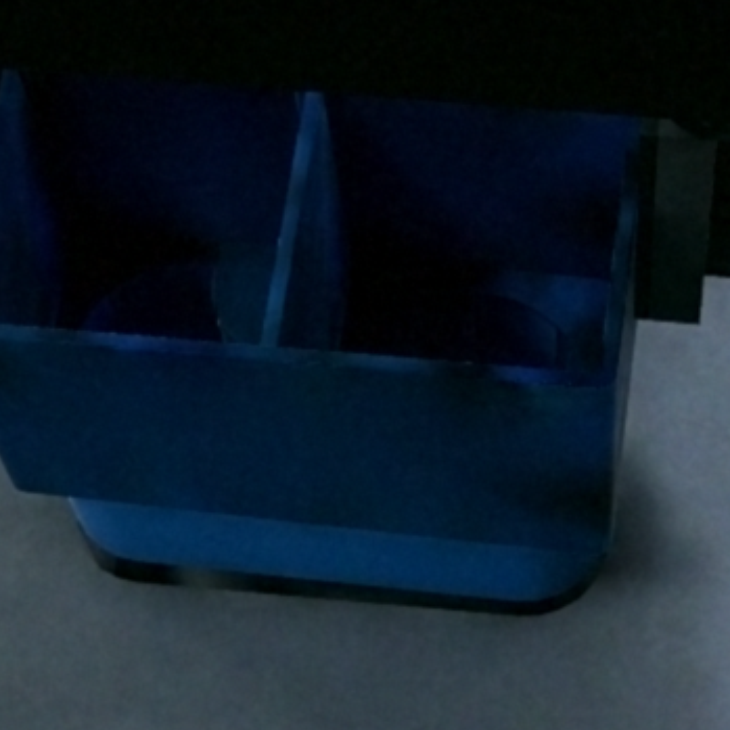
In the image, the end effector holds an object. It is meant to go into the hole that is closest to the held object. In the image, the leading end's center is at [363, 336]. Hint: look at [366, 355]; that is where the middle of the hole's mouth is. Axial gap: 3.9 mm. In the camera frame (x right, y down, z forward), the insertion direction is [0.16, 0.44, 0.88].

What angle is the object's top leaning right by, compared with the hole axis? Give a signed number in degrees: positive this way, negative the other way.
2
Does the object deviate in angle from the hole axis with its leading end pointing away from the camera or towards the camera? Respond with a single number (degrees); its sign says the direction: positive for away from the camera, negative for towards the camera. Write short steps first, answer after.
Leading end at [363, 336]
30 mm back along its center line: [341, 203]
If it were straight, that would be at [325, 192]
The difference has a component of 14.4 px towards the camera
At about 8.05 px/mm, that's 14.4 / 8.05 = 1.8 mm
Its top leans asin(1.8 / 30) = 3° that way, so its leading end points away from the camera
Answer: 3
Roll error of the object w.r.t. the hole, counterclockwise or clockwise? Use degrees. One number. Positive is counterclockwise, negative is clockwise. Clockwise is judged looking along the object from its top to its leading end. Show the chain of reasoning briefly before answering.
Across its leading end, its midline runs from [110, 313] to [624, 359]
Matched to the hole, that would run from [110, 312] to [624, 360]
So it's rolled about 0°
Answer: 0
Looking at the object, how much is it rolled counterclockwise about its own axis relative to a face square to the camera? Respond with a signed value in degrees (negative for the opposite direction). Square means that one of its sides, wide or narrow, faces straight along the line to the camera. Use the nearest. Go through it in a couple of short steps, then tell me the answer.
Across its leading end, its midline runs from [110, 313] to [624, 359]
Square to the camera, that would run from [107, 379] to [621, 292]
So it's rolled about 17° clockwise
Answer: -17
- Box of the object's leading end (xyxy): [61, 90, 651, 610]
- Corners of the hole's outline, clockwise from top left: [162, 120], [657, 144], [598, 623], [63, 576]
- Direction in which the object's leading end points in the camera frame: [0.11, 0.40, 0.91]
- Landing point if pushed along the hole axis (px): [367, 352]
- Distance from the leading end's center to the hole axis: 0.4 mm
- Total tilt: 4 degrees
